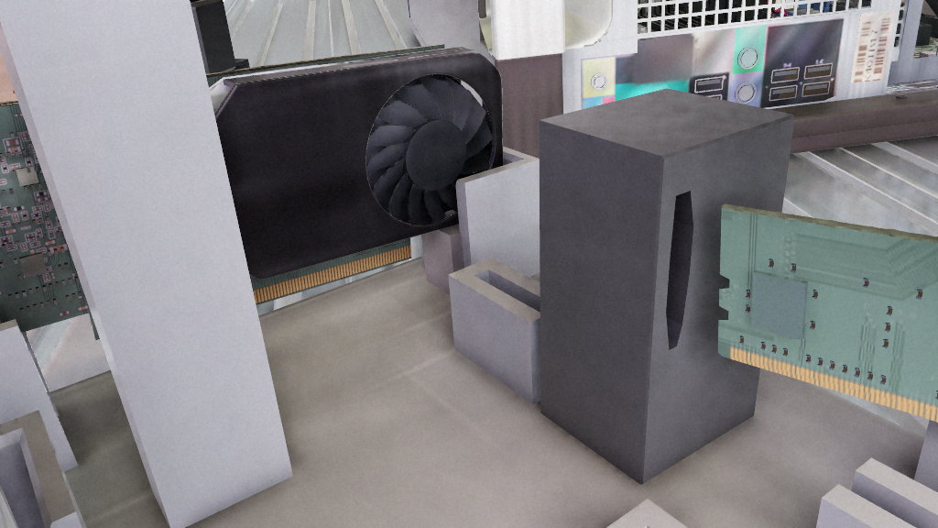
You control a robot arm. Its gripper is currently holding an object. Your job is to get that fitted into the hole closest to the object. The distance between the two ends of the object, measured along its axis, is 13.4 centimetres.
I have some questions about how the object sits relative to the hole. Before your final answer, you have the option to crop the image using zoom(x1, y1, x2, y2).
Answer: zoom(508, 60, 938, 490)
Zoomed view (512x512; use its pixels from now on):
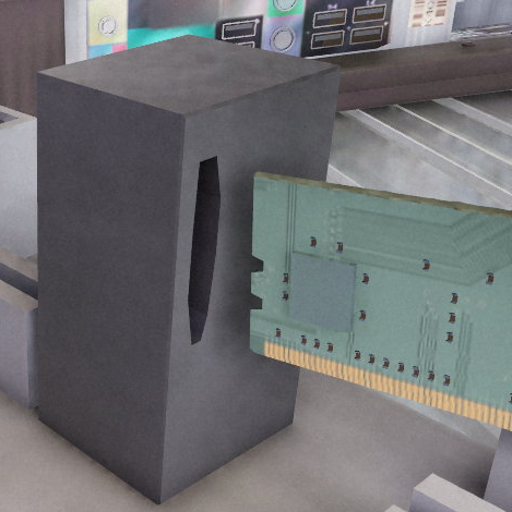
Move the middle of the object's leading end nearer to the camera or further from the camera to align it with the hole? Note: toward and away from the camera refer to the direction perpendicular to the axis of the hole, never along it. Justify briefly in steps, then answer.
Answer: Leading end at (252, 264), hole at (203, 254)
Gap along the axis ≈ 7.4 mm
Pushed straight in, it lands at (215, 249)
Its miss has a component of 8.7 px further from the camera
Scale that way ≈ 3.51 px/mm
Offset = 8.7 / 3.51 = 2.5 mm
Answer: Nearer
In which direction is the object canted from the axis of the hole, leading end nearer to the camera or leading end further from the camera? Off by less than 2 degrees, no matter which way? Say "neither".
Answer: Nearer
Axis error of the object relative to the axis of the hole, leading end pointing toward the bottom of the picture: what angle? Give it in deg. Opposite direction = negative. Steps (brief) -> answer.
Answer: Leading end at (252, 264)
30 mm back along its center line: (455, 312)
If it were straight, that would be at (434, 341)
The difference has a component of 34.8 px toward the top of the picture
At about 7.39 px/mm, that's 34.8 / 7.39 = 4.7 mm
Its tail end leans asin(4.7 / 30) = 9° that way, so its leading end points toward the bottom of the picture
Answer: 9
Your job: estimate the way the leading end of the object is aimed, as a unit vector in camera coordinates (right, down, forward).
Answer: [-0.71, -0.20, 0.67]
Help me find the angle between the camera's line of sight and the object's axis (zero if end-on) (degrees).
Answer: 65
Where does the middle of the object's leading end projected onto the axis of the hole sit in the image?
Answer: (240, 270)
